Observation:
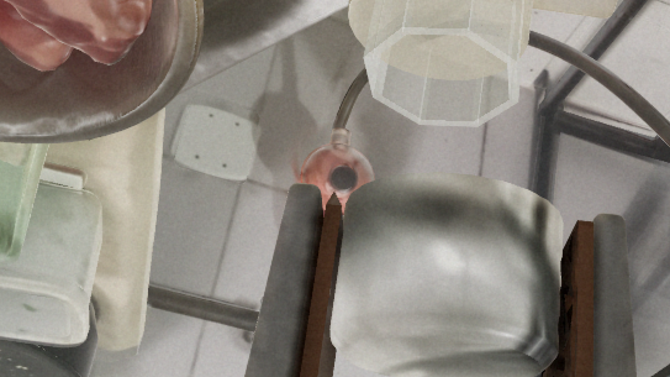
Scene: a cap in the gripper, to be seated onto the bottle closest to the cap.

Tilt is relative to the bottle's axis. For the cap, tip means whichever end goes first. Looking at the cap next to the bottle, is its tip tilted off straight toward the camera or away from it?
Its tip is tilted off toward the camera.

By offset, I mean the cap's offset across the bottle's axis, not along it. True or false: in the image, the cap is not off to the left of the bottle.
True
